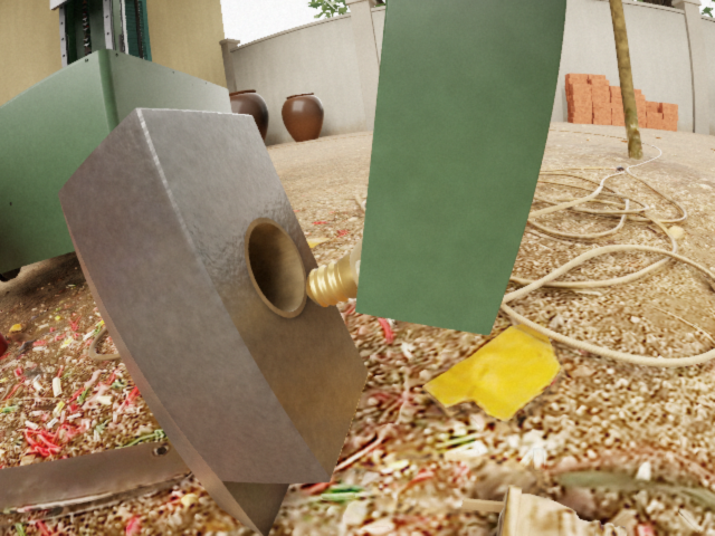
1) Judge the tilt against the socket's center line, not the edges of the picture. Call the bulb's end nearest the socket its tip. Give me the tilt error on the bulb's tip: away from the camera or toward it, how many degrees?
Away from the camera, 1.6°

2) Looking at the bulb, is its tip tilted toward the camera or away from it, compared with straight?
away

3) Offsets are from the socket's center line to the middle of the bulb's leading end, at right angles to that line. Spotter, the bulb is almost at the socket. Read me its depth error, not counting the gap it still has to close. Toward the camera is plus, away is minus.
-1.3 mm

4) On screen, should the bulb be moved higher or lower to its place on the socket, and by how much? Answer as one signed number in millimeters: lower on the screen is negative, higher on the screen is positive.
+7.8 mm

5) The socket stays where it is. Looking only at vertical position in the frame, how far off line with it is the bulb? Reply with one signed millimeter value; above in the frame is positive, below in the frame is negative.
-7.8 mm
